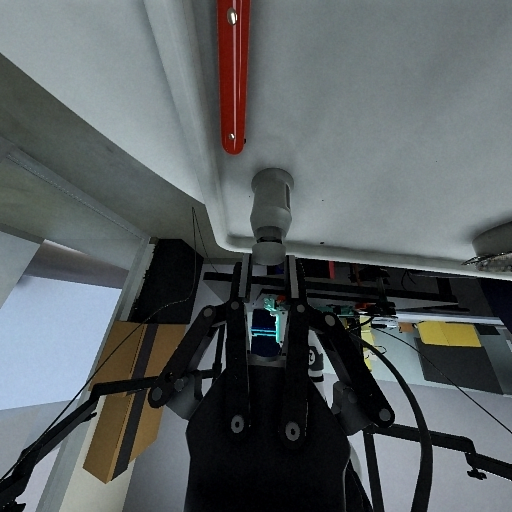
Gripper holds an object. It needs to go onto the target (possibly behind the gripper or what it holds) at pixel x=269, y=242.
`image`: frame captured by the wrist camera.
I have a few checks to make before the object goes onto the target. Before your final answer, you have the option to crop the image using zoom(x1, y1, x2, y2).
zoom(220, 190, 320, 290)
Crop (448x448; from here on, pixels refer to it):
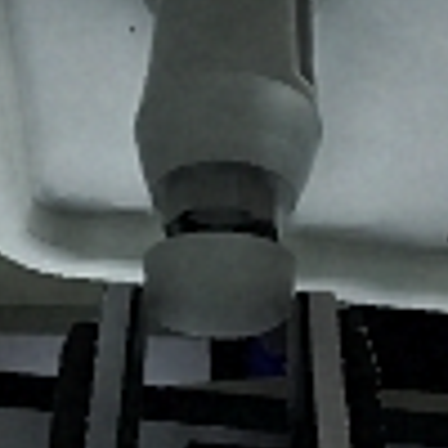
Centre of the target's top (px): (221, 235)
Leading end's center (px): (219, 267)
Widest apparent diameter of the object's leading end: 156 px
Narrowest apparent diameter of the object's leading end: 65 px
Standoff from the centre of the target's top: 8.5 mm
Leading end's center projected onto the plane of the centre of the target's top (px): (221, 227)
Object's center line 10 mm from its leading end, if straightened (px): (216, 315)
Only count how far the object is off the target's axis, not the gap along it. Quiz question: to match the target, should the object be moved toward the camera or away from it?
Away from it
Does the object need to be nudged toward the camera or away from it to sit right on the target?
Away from it
